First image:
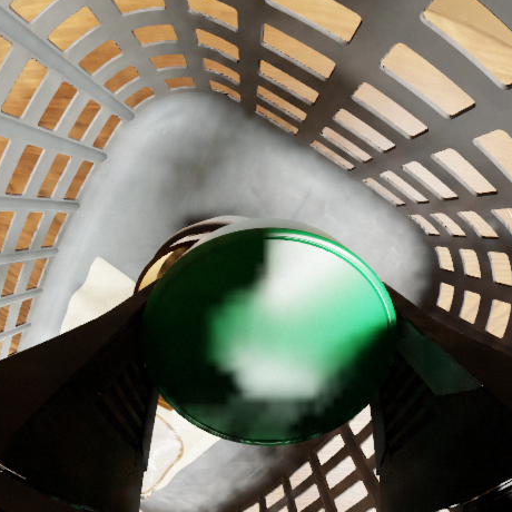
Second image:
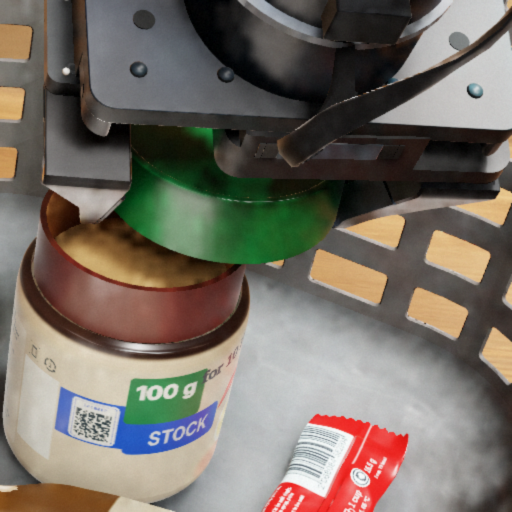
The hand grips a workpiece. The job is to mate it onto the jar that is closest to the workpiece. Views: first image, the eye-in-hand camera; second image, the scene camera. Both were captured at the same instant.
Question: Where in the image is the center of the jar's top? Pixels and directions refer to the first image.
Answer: (210, 322)
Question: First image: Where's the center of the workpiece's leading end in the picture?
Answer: (268, 325)
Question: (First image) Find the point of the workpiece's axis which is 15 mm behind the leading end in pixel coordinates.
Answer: (269, 349)
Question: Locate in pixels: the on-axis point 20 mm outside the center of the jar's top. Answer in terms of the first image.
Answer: (199, 348)
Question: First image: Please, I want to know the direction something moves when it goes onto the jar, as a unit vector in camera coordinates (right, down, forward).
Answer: [-0.03, 0.02, 1.00]
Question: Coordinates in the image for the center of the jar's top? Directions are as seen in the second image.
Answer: (146, 223)
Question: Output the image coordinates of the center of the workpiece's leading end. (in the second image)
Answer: (219, 186)
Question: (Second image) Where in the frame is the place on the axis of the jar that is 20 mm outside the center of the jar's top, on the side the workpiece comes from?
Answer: (157, 164)
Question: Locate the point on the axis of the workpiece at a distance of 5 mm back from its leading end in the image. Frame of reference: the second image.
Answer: (222, 172)
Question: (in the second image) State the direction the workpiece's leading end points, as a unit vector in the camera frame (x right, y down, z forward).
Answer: [-0.18, 0.76, 0.62]
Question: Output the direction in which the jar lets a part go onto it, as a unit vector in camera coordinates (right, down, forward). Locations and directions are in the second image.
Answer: [-0.18, 0.78, 0.60]
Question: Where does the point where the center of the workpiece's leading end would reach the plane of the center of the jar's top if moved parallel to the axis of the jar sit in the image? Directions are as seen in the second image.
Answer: (213, 216)
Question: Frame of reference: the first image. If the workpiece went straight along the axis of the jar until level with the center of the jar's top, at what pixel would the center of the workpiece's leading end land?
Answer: (267, 313)
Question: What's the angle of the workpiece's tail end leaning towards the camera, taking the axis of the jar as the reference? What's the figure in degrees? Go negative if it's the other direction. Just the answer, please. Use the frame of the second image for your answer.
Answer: 1
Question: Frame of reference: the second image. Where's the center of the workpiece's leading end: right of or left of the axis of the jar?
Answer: right
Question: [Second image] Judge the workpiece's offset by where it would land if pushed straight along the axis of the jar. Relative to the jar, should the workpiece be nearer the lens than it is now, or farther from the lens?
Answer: Nearer
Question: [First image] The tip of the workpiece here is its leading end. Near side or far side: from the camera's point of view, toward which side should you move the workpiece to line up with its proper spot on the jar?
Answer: Far side
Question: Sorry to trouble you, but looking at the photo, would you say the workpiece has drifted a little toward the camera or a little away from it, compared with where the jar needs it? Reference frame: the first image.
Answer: toward
